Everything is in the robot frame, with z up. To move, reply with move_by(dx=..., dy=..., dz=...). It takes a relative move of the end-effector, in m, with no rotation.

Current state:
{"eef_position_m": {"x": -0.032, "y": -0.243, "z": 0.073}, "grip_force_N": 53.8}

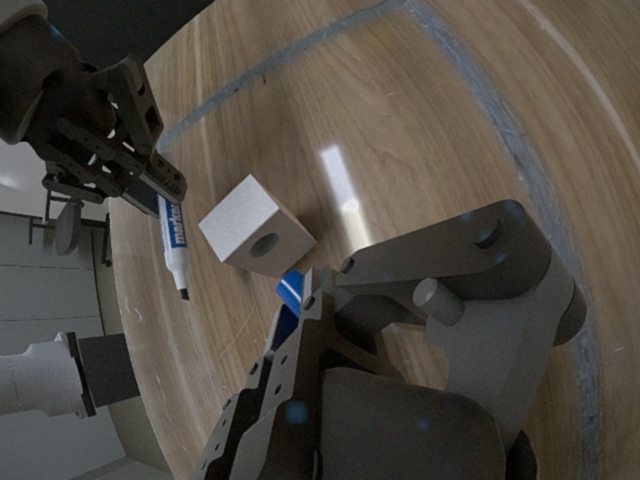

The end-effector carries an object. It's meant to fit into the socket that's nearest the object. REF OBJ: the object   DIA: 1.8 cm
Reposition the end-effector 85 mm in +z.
move_by(dx=0.000, dy=0.000, dz=0.085)
